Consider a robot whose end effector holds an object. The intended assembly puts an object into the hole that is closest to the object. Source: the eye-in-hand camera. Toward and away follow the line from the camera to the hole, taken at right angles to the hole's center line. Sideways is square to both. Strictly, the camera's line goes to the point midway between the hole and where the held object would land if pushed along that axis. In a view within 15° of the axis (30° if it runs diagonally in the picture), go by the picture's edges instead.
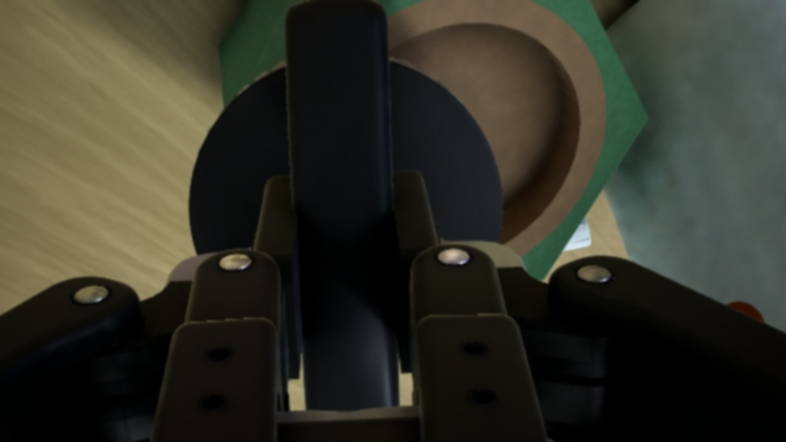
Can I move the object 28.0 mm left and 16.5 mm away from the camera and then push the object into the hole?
Not yet. That move goes the wrong way. Tilt the object's tail end 3.2° right and 21.3° away from the camera, pivoting on its leading end. Move the object 28.0 mm right and 16.5 mm away from the camera. Then guide it straight in.
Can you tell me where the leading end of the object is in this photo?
(346, 192)
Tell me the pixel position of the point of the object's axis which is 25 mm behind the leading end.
(346, 219)
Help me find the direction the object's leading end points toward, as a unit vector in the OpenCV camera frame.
[-0.03, -0.28, 0.96]
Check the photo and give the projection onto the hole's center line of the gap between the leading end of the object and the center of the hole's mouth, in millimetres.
14.7
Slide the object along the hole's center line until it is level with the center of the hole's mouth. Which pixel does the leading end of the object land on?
(332, 163)
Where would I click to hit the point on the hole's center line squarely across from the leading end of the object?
(474, 181)
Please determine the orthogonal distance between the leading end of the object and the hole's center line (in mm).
32.5
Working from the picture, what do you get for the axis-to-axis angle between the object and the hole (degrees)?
21.6
